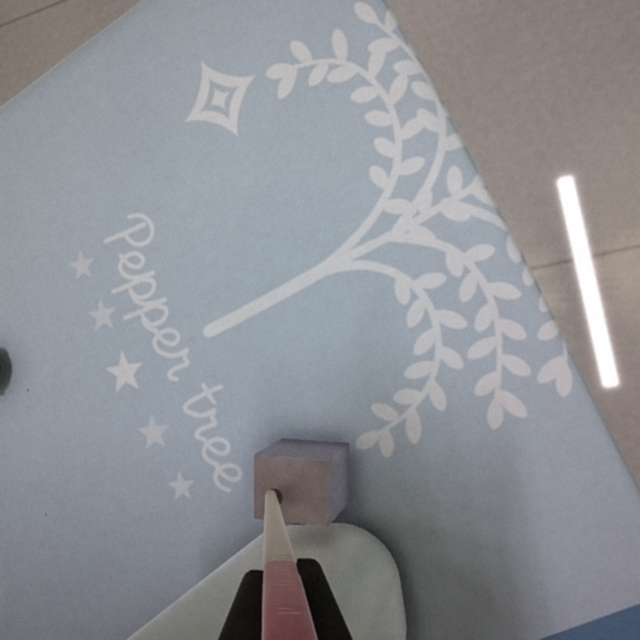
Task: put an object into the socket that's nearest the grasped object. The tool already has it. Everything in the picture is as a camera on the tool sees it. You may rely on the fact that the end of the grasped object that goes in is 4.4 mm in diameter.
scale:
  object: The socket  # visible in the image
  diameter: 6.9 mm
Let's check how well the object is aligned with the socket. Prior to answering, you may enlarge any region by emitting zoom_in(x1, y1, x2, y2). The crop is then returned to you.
zoom_in(220, 450, 320, 550)
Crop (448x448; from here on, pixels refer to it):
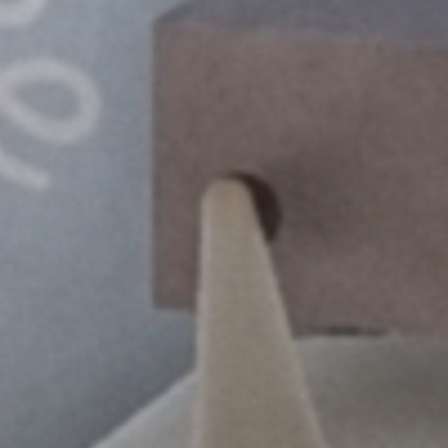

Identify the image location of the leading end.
[227, 202]

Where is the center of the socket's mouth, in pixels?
[243, 211]

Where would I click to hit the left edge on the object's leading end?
[202, 201]

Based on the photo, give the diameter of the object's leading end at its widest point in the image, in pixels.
51 px

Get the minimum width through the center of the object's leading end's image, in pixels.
49 px

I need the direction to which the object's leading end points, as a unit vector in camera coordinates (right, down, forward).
[-0.08, 0.17, 0.98]

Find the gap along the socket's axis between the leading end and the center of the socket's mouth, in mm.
3.8 mm

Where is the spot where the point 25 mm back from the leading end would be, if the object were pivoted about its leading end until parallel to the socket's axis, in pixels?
[111, 294]

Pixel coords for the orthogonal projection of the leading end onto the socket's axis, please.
[227, 224]

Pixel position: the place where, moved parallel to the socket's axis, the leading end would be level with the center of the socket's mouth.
[243, 190]

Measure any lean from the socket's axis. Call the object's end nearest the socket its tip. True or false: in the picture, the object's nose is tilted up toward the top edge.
False

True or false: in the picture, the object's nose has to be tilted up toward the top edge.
True

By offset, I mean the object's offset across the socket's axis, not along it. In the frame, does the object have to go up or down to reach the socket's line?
It has to go down in the frame.

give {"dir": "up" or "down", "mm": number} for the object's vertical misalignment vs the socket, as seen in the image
{"dir": "up", "mm": 1.9}

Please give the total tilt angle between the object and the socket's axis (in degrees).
24 degrees
